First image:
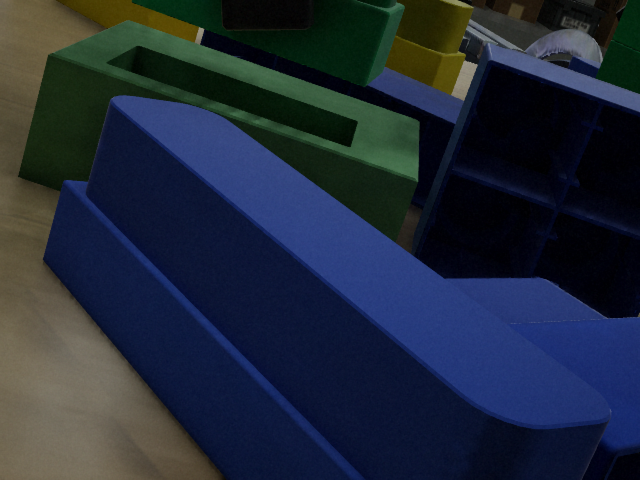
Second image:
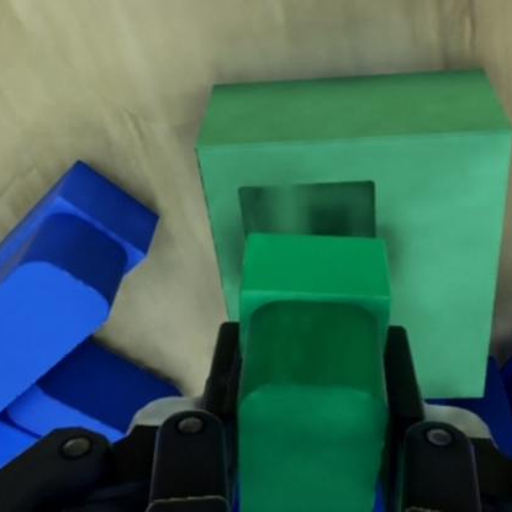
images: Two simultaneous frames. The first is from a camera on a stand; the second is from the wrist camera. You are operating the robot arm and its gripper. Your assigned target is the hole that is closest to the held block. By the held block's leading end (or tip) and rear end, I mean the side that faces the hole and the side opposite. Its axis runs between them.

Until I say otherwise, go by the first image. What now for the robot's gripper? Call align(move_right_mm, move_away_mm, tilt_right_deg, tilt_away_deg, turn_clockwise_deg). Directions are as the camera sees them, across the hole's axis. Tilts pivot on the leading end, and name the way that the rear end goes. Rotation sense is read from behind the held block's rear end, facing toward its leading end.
align(-1.5, 1.2, 0, 0, -6)
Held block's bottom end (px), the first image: [261, 38]
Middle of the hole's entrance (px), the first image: [238, 93]
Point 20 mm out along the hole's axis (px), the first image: [260, 21]
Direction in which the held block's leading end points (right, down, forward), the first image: [-0.31, 0.90, 0.31]
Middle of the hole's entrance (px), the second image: [314, 282]
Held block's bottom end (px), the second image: [310, 332]
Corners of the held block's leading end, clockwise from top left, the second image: [246, 231], [385, 237], [361, 414], [249, 408]
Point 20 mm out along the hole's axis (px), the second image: [313, 339]
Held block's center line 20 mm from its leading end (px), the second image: [309, 400]
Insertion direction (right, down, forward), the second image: [0.04, -0.54, 0.84]
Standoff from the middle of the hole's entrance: 16 mm
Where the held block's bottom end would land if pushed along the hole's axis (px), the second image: [310, 286]
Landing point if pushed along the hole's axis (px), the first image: [243, 96]
